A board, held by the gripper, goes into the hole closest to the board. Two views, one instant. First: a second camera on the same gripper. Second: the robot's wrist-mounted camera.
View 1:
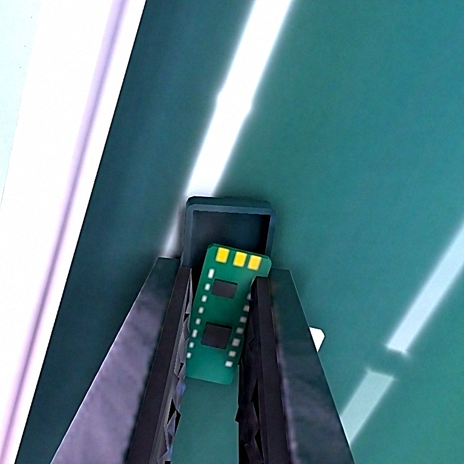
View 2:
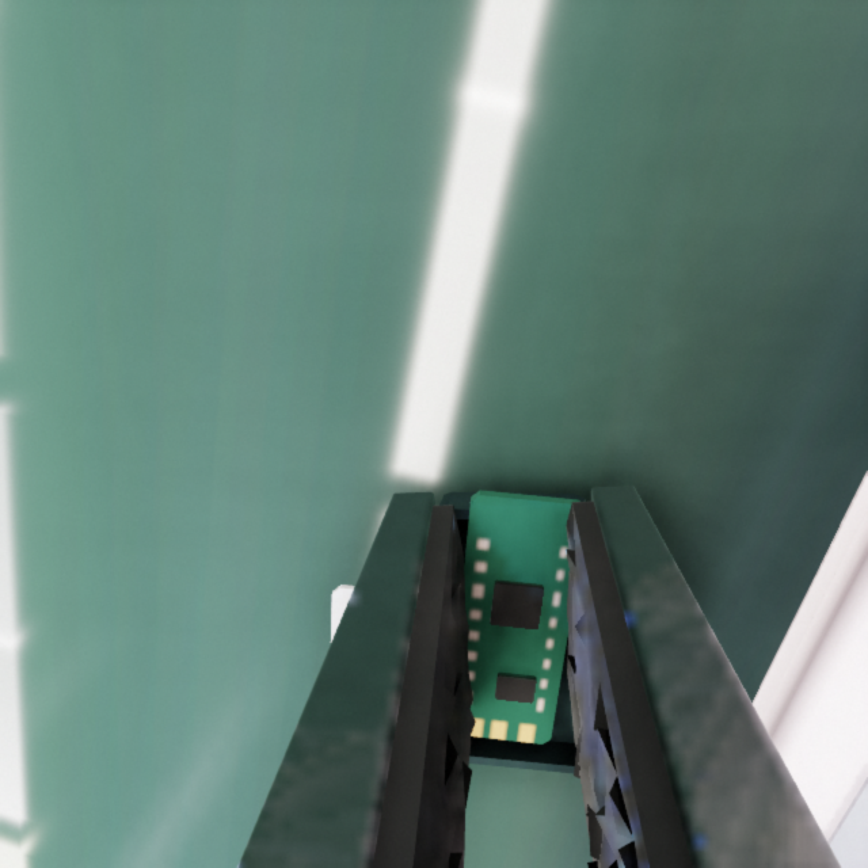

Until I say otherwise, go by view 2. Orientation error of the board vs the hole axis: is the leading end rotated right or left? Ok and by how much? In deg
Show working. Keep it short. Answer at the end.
Leading end at (513, 620)
10 mm back along its center line: (515, 686)
If it were straight, that would be at (500, 688)
The difference has a component of 14.4 px right
At about 11.31 px/mm, that's 14.4 / 11.31 = 1.3 mm
Its tail end leans asin(1.3 / 10) = 7° that way, so its leading end points left
So: 7° left

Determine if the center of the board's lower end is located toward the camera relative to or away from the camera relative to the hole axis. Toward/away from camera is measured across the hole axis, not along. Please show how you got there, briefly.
View 2: leading end at (513, 620), hole at (514, 648)
View 1: leading end at (220, 317), hole at (223, 291)
Let g be the gap along the axis, d the offset away from view 2's camera, and s the offset to the right in view 2
s ≈ -0.7 mm
In view 2 it looks -2.7 mm out along the axis: 0.62 g + 0.78 d + 0.01 s = -2.7
In view 1 it looks 4.4 mm out along the axis: 0.54 g - 0.76 d - 0.35 s = 4.4
Solving: g = 1.3 mm, d = -4.5 mm
So: Toward

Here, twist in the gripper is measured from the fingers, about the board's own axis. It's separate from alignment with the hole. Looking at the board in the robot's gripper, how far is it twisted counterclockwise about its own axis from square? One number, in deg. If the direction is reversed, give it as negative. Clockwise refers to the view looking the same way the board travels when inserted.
-8

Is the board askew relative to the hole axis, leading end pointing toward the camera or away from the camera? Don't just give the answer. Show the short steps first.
If it were straight, the board would be seen about 37° from end-on
It's seen about 35° from end-on
Its tail end leans 37 - 35 = 2° toward the camera, so its leading end points away from the camera
So: Away

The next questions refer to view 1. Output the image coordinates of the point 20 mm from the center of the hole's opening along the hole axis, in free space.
(237, 370)

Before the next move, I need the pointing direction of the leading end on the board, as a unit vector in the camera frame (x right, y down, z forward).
[0.02, -0.42, 0.91]

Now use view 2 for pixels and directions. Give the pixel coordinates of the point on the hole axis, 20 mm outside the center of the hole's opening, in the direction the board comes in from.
(487, 805)

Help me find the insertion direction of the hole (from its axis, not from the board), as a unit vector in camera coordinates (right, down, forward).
[0.21, -0.37, 0.90]

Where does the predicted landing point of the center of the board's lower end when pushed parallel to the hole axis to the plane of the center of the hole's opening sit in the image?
(514, 613)

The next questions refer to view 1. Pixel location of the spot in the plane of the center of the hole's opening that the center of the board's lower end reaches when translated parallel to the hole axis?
(220, 312)
